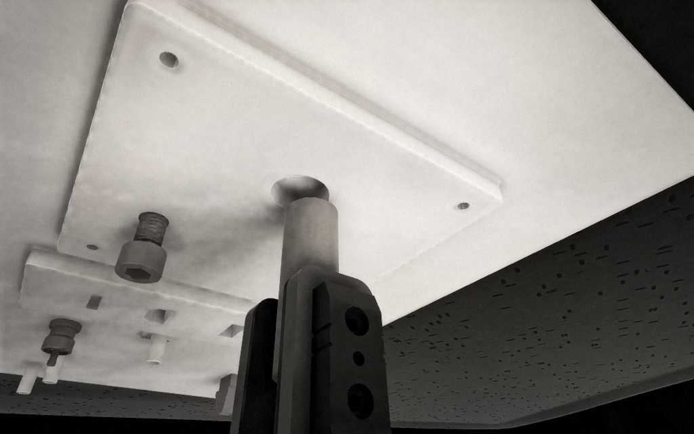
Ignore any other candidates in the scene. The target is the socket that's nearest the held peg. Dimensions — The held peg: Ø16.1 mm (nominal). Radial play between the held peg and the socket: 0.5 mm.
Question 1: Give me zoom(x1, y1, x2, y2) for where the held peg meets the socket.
zoom(240, 160, 370, 290)
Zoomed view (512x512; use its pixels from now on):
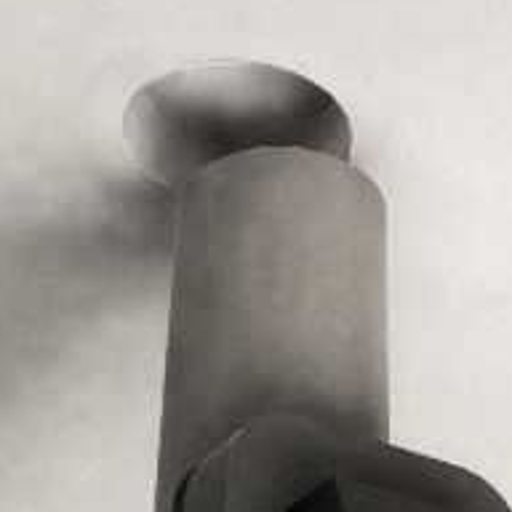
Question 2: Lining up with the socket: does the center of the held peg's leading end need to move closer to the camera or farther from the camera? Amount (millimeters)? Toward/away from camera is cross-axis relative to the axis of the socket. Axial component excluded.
4.9 mm closer
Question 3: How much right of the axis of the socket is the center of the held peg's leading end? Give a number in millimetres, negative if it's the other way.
3.8
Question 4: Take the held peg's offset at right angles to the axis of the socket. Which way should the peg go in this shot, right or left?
It should go left.
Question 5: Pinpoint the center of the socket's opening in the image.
(236, 137)
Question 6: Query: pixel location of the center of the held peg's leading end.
(282, 206)
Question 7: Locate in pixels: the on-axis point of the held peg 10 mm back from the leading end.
(279, 315)
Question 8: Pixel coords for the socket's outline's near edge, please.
(238, 62)
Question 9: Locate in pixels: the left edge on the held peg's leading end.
(178, 202)
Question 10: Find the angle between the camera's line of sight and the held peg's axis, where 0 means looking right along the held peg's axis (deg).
54
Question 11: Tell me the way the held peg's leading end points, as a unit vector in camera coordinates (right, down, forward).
[-0.02, -0.81, 0.58]
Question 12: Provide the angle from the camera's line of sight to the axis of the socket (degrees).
52
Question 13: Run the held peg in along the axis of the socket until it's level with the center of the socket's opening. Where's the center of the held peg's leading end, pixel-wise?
(283, 178)
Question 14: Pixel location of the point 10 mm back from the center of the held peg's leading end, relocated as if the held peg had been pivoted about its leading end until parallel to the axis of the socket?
(278, 316)
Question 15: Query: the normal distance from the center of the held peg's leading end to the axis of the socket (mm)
6.2
